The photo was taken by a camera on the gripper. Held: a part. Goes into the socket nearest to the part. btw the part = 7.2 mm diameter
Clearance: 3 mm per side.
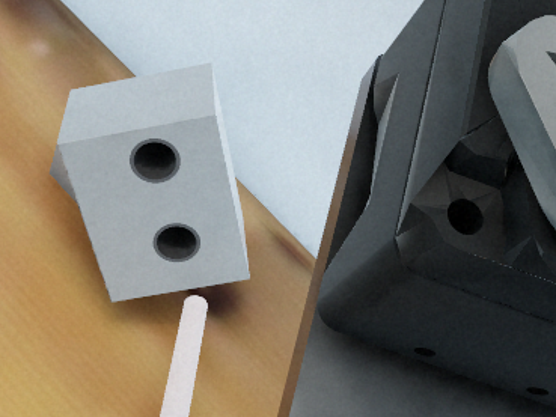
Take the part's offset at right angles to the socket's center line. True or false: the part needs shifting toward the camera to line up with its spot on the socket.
True
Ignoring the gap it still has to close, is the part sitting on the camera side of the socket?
No
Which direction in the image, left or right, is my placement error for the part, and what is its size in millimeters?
Right, 6.0 mm
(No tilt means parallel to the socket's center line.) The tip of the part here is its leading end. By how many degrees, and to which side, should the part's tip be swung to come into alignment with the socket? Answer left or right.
8 degrees, left
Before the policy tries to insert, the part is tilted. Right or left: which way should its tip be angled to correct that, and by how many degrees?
Left, 8 degrees
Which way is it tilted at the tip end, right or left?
right
